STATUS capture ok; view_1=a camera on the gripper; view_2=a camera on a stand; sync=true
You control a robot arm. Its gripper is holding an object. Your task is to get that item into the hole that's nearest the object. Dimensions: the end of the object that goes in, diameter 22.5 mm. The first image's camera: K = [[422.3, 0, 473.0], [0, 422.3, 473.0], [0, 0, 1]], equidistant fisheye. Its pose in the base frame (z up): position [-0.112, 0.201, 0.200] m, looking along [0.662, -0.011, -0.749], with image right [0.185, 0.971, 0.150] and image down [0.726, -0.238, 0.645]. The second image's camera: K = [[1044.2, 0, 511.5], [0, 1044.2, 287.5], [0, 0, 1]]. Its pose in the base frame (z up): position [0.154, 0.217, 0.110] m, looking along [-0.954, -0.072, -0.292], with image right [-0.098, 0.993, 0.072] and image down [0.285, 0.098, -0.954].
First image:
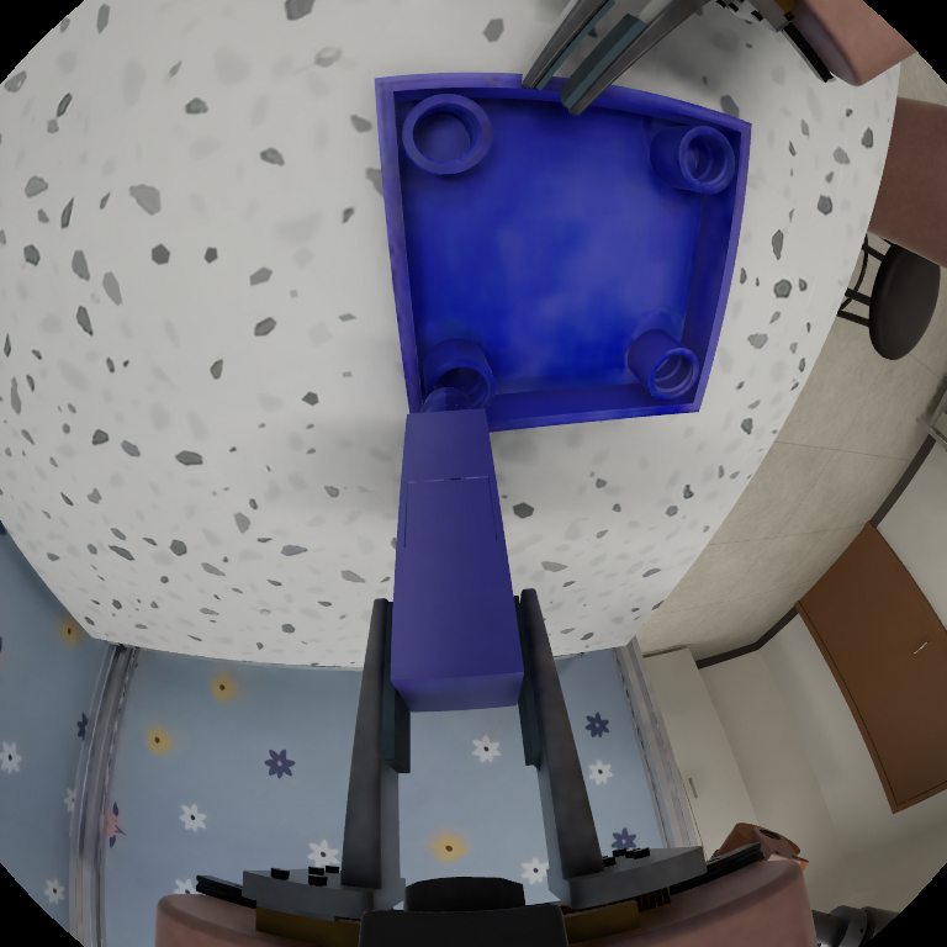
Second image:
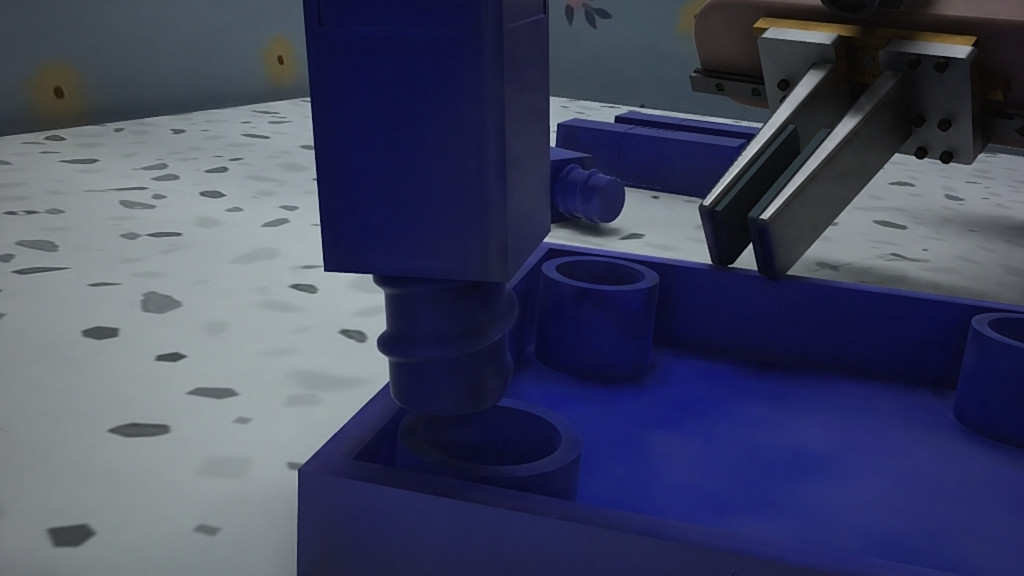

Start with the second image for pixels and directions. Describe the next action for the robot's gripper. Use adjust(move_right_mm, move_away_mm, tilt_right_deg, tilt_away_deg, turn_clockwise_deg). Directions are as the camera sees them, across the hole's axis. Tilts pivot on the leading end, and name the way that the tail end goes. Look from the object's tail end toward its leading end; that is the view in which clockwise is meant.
adjust(7.6, 0.4, 5, 1, 0)
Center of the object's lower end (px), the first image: [447, 405]
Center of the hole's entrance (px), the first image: [461, 391]
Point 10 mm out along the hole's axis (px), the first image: [464, 402]
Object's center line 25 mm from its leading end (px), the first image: [448, 440]
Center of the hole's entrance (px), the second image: [491, 433]
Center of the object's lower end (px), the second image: [450, 391]
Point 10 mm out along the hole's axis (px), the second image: [494, 380]
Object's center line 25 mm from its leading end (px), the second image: [444, 253]
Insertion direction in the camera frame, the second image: [-0.07, 0.95, 0.29]
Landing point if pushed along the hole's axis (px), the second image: [447, 431]
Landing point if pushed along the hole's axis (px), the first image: [445, 397]
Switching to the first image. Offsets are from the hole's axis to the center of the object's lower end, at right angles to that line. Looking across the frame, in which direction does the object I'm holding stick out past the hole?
To the left.
